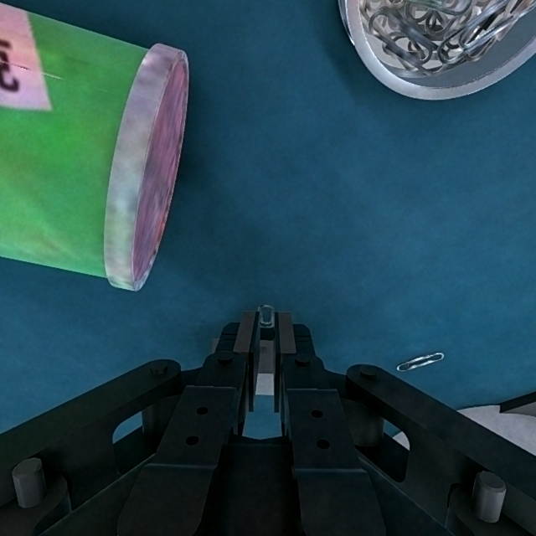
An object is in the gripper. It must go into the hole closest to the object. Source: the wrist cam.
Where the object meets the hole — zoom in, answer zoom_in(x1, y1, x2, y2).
zoom_in(190, 260, 300, 370)
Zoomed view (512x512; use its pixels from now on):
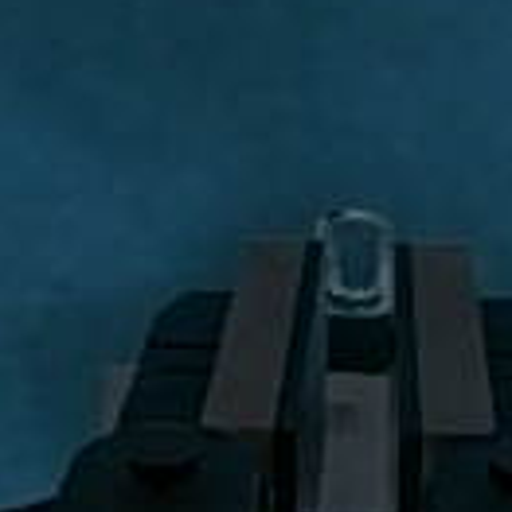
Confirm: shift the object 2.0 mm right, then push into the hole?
No. That move goes the wrong way. Tilt the object's back end 2 deg right and 12 deg farther from the camera, pivoting on its leading end. Move the object 2.0 mm left. Then slide it straight in.
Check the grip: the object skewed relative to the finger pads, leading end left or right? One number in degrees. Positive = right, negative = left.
-3
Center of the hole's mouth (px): (309, 416)
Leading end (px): (352, 312)
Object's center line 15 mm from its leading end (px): (357, 262)
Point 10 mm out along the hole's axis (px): (318, 375)
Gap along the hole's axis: 24.6 mm
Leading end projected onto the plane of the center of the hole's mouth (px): (327, 419)
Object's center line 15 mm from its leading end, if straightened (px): (370, 233)
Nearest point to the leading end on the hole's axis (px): (332, 309)
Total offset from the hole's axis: 2.0 mm
